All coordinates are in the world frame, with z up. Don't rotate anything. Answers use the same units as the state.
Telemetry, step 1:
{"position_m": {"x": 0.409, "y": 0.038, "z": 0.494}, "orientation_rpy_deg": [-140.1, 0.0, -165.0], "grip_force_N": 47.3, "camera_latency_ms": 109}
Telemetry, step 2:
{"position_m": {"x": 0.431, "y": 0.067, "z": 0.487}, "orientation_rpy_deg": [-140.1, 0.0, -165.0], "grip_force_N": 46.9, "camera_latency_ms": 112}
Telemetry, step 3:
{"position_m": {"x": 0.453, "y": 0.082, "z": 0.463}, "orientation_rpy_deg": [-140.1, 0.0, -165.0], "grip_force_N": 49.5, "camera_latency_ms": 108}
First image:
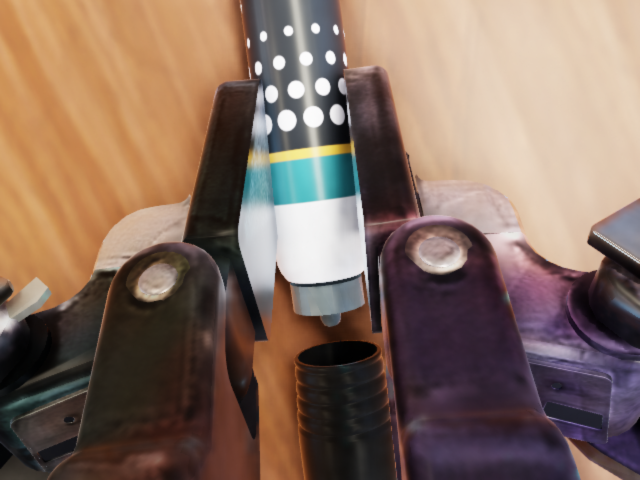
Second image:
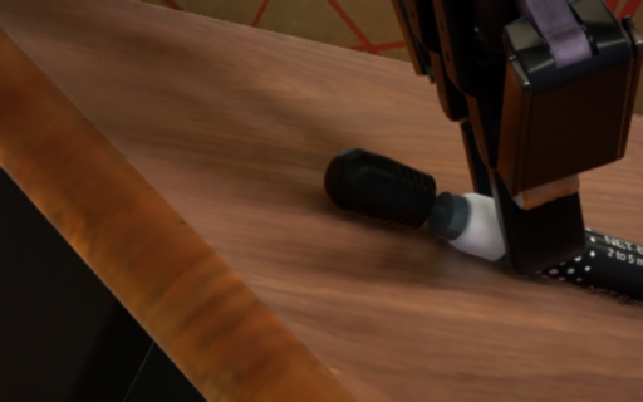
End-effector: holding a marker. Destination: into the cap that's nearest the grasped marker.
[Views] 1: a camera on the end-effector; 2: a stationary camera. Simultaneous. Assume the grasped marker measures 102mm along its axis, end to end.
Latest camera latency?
108 ms
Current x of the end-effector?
0.453 m
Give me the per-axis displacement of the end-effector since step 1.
{"x": 0.044, "y": 0.044, "z": -0.031}
